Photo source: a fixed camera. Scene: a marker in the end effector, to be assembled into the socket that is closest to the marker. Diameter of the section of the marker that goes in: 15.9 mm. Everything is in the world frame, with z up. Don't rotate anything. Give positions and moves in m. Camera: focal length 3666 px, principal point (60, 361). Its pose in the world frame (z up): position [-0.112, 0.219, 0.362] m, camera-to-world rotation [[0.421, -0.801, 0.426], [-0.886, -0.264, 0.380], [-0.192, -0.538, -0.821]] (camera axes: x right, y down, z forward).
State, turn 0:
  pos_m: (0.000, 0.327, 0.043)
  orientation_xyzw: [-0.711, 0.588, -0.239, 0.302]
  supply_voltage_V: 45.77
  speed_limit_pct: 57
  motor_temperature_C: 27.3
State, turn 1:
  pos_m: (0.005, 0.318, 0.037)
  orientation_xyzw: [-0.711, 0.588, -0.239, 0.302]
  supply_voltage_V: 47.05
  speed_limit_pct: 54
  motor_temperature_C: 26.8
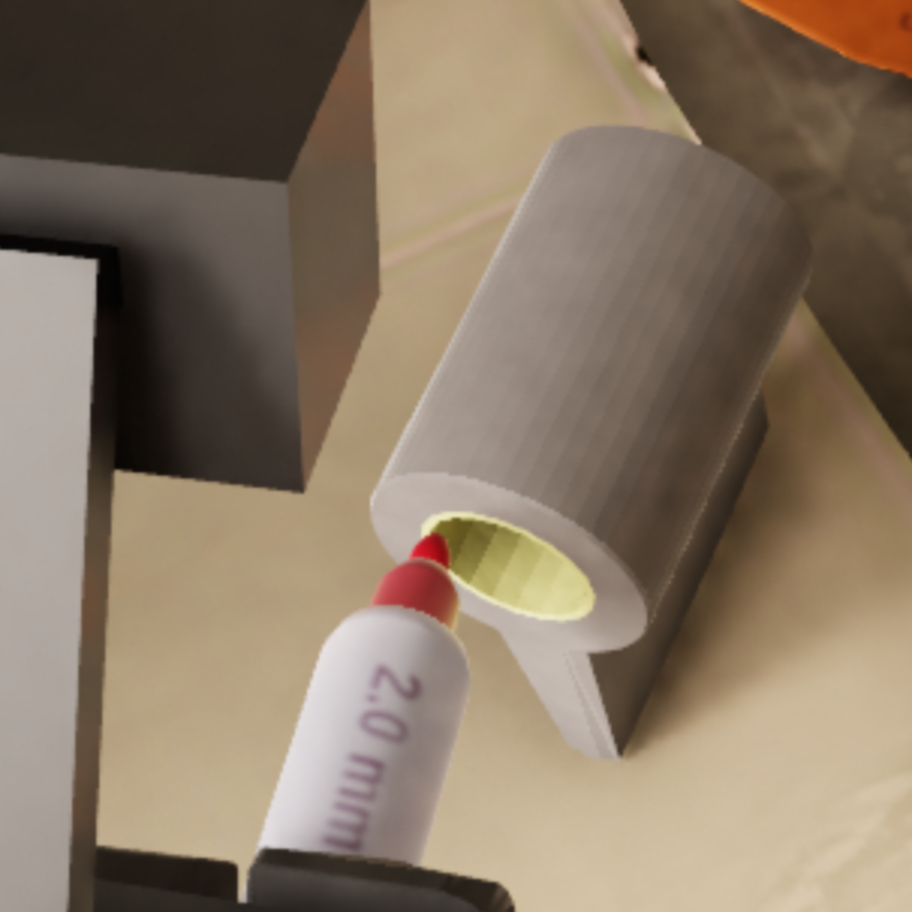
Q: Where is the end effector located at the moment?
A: (0.005, 0.318, 0.037)
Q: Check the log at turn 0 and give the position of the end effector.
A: (0.000, 0.327, 0.043)
